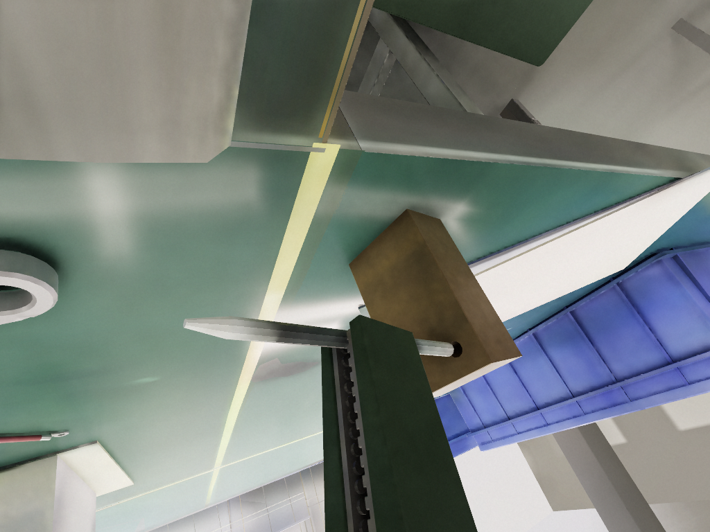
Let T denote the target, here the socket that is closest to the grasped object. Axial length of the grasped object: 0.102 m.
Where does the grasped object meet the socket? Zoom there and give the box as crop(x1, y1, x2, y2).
crop(400, 300, 500, 400)
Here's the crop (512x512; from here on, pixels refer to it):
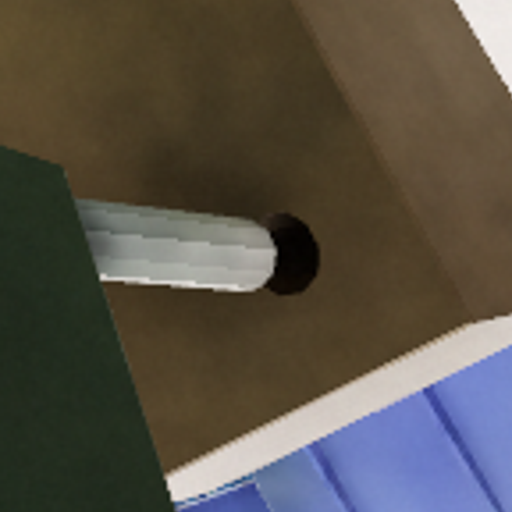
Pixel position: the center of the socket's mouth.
(282, 253)
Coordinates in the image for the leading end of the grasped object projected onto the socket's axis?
(277, 254)
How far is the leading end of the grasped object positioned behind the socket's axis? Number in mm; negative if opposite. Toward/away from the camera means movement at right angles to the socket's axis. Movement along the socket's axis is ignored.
2.2
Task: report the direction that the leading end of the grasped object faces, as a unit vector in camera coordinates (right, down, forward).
[0.74, 0.21, 0.64]
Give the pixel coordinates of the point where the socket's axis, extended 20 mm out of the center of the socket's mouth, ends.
(134, 275)
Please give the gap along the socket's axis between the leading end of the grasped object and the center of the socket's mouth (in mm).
0.7
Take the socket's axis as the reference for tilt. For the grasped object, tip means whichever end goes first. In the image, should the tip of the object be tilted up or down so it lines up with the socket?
up
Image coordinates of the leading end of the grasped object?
(253, 255)
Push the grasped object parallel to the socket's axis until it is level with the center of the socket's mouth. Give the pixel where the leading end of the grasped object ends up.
(258, 255)
